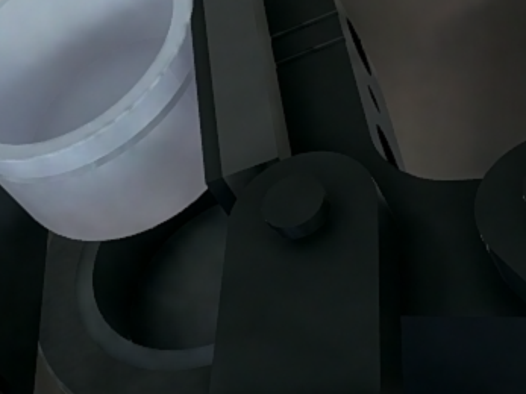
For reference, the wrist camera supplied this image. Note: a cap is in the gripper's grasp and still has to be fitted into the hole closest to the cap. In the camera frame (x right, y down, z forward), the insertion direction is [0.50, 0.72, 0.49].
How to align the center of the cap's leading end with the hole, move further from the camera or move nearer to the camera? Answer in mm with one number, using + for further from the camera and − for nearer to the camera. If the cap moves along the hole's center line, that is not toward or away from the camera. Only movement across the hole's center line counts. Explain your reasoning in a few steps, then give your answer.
Leading end at (133, 132), hole at (205, 237)
Gap along the axis ≈ 16.5 mm
Pushed straight in, it lands at (194, 221)
Its miss has a component of 19.2 px further from the camera
Scale that way ≈ 5.53 px/mm
Offset = 19.2 / 5.53 = 3.5 mm
=> -3.5
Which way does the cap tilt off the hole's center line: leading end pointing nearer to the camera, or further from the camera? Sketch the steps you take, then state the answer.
If it were straight, the cap would be seen about 54° from end-on
It's seen about 47° from end-on
Its tail end leans 54 - 47 = 7° nearer to the camera, so its leading end points further from the camera
=> further
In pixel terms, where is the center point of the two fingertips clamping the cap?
(112, 92)
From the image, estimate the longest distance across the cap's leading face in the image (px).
259 px
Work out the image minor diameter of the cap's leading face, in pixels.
177 px
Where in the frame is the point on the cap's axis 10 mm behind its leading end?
(91, 80)
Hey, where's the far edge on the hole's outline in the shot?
(159, 171)
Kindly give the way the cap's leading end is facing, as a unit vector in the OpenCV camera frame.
[0.50, 0.63, 0.59]
